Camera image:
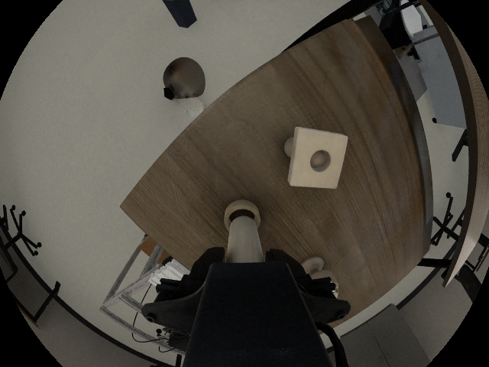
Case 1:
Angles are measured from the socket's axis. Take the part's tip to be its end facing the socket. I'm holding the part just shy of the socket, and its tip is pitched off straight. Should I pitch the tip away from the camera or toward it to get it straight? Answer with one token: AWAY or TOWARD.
TOWARD
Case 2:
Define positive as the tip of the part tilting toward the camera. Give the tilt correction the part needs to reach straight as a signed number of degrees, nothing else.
9
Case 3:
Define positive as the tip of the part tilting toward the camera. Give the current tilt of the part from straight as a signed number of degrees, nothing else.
-9
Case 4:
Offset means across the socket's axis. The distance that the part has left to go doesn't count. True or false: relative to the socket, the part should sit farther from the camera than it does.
False
